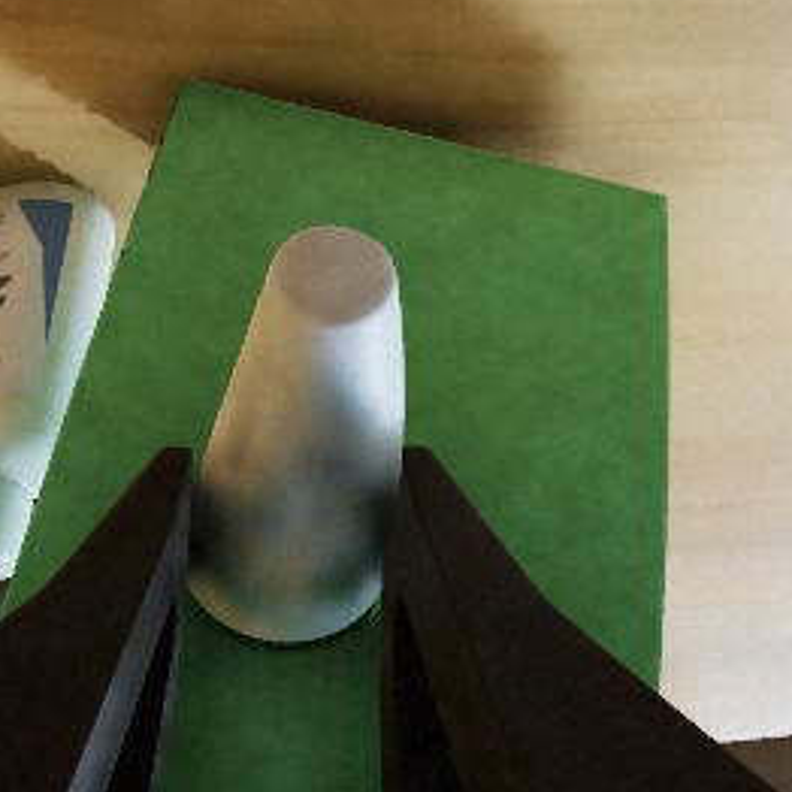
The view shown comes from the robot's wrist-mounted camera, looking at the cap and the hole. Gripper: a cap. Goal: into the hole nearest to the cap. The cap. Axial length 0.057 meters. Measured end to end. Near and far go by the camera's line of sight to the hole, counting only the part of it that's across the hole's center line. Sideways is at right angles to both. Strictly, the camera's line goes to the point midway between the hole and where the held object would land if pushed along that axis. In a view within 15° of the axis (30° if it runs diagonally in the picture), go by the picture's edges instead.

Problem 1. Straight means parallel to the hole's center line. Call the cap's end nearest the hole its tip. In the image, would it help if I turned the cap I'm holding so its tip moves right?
No
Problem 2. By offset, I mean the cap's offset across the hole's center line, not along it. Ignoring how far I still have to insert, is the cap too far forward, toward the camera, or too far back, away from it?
It's too far forward.
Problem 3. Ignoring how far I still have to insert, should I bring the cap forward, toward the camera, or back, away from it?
I should bring it back.
